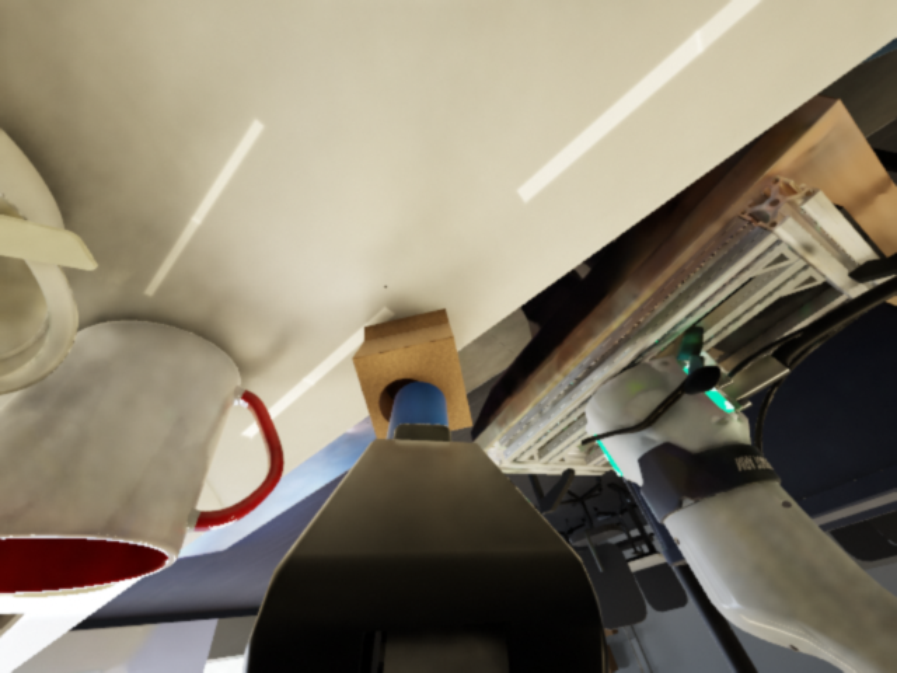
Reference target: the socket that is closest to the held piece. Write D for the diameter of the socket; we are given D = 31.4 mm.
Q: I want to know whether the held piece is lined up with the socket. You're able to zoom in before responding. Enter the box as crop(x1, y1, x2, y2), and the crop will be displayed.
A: crop(330, 320, 490, 480)
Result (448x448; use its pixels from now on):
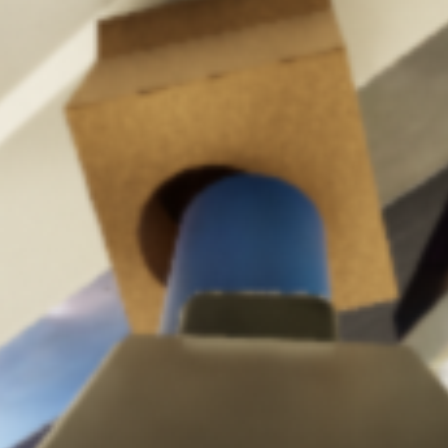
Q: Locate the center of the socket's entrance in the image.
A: x=214, y=236
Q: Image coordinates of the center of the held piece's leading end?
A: x=252, y=239
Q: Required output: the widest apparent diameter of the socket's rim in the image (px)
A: 153
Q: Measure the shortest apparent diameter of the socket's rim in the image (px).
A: 139
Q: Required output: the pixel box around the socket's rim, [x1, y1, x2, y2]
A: [137, 164, 290, 305]
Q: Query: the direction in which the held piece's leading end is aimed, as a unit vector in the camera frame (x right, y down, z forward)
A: [-0.05, -0.32, 0.95]
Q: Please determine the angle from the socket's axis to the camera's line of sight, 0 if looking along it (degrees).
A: 27
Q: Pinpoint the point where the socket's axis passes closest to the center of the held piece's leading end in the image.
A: x=214, y=238
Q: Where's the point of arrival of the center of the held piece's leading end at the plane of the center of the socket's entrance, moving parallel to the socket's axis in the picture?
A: x=253, y=236
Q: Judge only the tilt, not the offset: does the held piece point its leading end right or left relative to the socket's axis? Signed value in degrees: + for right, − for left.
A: +1
